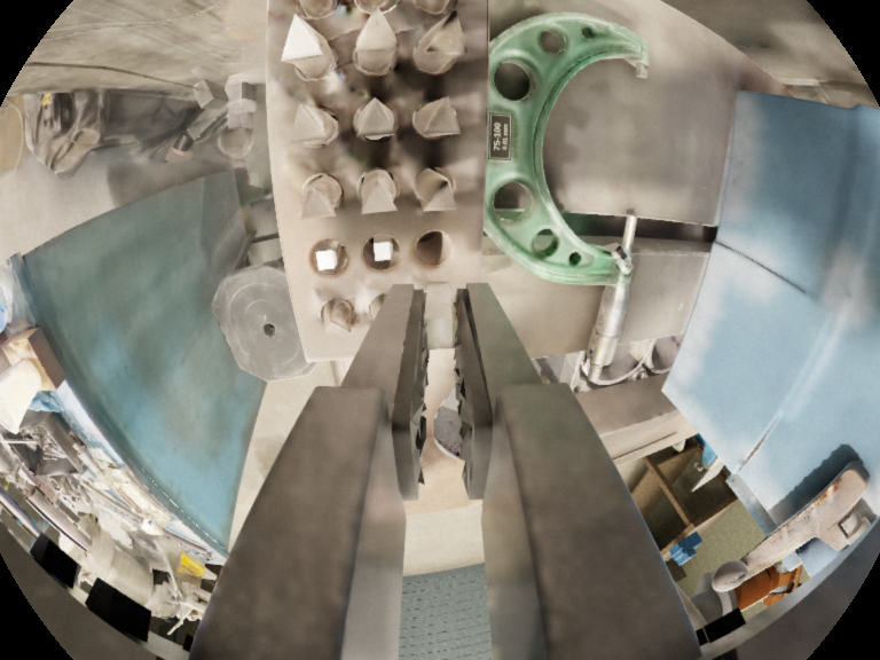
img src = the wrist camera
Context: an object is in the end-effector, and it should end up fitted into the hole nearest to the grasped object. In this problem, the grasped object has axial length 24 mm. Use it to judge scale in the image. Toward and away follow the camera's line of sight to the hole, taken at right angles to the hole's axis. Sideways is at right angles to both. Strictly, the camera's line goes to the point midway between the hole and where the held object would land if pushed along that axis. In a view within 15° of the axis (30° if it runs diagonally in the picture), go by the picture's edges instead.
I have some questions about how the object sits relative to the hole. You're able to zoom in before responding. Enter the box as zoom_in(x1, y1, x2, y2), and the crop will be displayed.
zoom_in(340, 210, 560, 430)
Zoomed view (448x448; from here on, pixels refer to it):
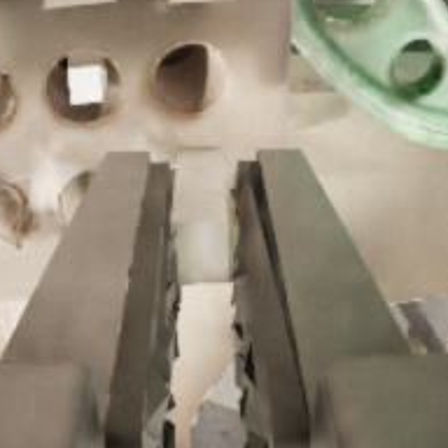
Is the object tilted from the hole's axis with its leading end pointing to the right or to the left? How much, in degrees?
6 degrees right
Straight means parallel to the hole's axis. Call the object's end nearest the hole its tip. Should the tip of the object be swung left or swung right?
It should be swung left.
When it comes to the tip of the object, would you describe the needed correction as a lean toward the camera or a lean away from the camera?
Toward
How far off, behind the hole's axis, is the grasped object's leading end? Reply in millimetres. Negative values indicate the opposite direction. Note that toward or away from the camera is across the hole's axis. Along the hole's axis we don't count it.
+0.1
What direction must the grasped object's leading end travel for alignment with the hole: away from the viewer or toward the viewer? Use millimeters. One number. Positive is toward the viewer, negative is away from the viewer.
+0.1
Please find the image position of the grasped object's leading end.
[204, 170]
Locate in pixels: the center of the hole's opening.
[191, 80]
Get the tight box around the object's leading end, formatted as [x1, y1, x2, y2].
[178, 146, 229, 194]
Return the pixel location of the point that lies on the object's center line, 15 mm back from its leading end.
[204, 217]
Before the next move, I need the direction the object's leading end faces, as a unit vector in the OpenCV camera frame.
[0.00, -0.41, 0.91]
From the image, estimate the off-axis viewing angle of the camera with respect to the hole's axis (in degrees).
20
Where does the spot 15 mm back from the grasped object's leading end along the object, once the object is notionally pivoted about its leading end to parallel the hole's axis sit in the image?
[231, 233]
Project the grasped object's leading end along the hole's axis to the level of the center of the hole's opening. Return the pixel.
[169, 92]
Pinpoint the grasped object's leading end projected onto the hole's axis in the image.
[233, 155]
